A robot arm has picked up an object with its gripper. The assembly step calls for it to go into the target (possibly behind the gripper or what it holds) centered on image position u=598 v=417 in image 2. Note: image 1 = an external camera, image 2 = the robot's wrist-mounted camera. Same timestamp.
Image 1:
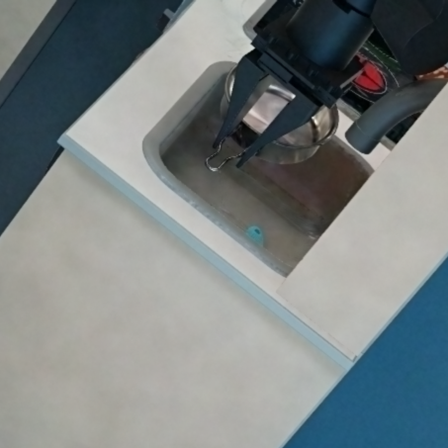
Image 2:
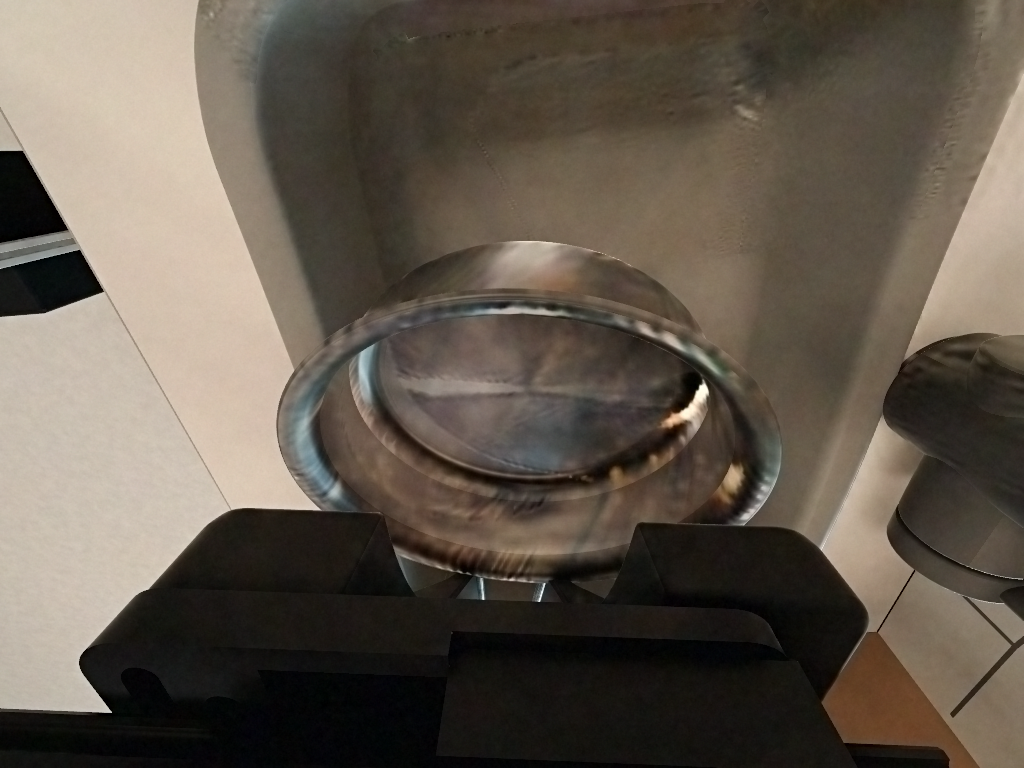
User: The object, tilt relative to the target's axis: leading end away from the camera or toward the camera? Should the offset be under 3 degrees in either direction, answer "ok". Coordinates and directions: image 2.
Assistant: toward
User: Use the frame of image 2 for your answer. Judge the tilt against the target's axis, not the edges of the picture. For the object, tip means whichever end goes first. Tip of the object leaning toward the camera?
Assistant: Yes
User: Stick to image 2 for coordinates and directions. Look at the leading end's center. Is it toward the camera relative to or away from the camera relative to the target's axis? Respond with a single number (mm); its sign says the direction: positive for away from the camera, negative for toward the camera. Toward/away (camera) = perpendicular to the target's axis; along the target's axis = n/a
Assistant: -24.6
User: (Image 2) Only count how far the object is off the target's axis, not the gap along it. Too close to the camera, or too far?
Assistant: Too close.
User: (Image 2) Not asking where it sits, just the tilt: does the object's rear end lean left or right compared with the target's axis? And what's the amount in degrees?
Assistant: 8.5 degrees left
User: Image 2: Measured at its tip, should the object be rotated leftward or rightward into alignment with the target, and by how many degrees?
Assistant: Leftward, 8.5°
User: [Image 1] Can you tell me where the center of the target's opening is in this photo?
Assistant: [271, 167]
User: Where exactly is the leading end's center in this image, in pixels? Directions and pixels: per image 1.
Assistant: [268, 126]
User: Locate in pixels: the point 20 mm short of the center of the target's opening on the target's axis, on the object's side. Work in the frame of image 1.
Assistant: [284, 150]
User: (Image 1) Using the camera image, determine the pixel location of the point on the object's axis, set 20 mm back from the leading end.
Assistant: [277, 110]
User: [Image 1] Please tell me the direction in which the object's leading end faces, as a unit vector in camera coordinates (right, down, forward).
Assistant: [-0.39, 0.61, 0.69]
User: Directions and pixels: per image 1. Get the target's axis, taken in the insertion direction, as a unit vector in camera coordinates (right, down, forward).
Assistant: [-0.57, 0.67, 0.48]
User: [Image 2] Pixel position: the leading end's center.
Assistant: [526, 390]
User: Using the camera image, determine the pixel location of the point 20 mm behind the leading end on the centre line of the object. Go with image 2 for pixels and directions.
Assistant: [520, 453]
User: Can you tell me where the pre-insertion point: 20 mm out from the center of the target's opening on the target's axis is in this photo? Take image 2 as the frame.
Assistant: [611, 457]
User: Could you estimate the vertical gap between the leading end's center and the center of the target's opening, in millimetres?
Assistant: 16.4
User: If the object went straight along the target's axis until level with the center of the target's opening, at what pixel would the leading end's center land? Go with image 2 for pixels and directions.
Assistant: [524, 362]
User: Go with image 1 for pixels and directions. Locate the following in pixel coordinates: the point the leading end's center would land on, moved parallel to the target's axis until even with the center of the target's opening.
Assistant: [257, 140]
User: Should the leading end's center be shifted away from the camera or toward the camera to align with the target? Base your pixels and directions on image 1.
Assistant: toward
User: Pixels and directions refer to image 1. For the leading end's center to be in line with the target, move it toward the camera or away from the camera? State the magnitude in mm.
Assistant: 21.5 mm toward
